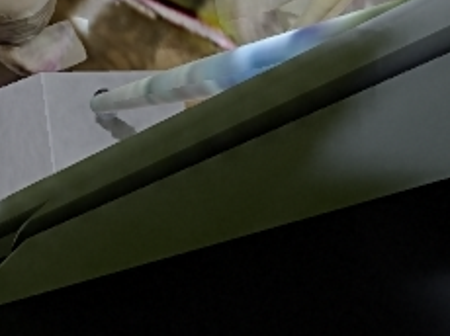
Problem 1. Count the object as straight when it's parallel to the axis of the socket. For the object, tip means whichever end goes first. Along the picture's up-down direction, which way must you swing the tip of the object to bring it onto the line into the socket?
Downward

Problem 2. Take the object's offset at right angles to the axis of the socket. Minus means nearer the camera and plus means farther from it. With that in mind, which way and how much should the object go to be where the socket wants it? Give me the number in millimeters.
+4.2 mm

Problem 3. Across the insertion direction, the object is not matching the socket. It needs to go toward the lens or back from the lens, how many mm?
Back from the lens, 4.2 mm.

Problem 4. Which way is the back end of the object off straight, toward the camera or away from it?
Toward the camera, by 17.1°.
